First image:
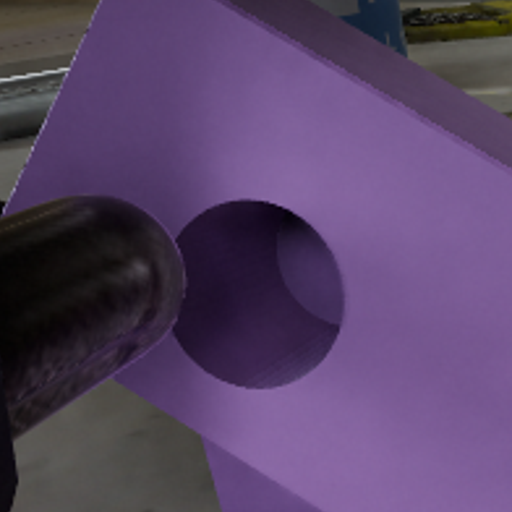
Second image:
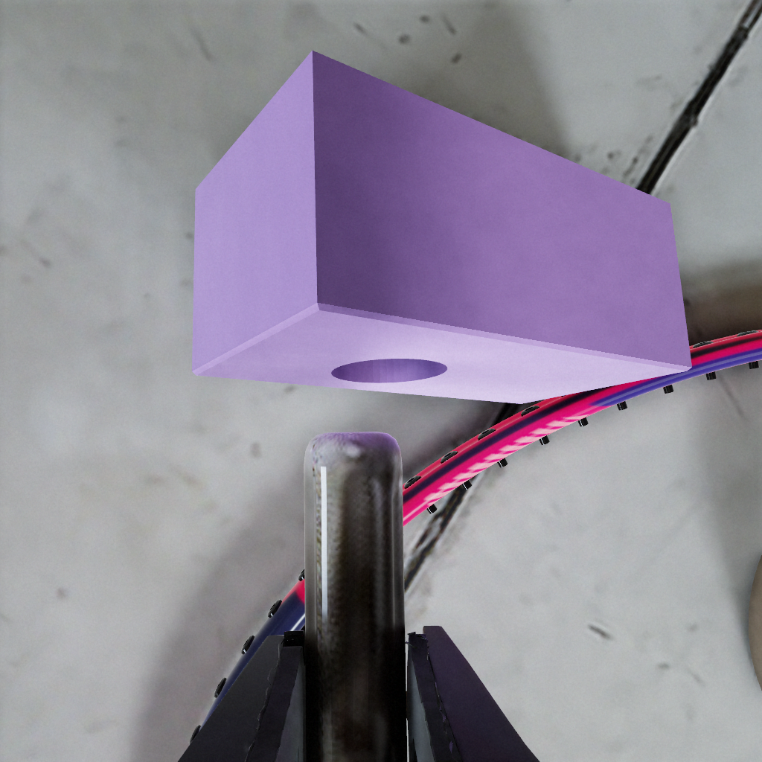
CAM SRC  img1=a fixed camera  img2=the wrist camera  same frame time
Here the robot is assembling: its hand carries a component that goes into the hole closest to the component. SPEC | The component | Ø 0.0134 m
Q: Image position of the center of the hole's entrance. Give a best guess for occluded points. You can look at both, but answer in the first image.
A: (252, 295)
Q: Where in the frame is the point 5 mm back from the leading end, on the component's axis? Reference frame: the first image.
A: (82, 286)
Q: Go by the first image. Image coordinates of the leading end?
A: (123, 266)
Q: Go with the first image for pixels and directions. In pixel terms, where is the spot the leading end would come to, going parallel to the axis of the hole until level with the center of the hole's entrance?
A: (187, 247)
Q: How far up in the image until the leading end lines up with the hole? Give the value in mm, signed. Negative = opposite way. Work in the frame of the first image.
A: -6
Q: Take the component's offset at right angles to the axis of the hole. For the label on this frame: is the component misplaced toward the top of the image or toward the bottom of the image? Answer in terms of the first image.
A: Top
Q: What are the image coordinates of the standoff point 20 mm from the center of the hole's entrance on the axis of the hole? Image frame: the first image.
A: (109, 358)
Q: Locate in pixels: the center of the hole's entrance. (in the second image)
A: (389, 371)
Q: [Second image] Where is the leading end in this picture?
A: (352, 432)
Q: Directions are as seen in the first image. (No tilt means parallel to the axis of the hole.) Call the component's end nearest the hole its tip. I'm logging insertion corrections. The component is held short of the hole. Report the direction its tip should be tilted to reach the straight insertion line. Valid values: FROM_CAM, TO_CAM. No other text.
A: FROM_CAM
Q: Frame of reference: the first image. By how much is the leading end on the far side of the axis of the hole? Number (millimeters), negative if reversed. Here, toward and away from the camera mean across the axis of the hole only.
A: 4
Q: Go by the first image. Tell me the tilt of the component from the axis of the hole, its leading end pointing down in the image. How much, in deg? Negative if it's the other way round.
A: -6.5
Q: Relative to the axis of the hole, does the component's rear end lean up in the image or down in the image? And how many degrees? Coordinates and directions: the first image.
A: down, 6.5 degrees
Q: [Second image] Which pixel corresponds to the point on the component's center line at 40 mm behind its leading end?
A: (356, 733)
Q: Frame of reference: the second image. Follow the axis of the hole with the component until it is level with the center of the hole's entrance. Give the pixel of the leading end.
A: (350, 366)
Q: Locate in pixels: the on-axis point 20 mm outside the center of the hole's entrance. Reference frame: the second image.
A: (394, 510)
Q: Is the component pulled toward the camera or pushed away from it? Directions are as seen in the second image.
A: pulled
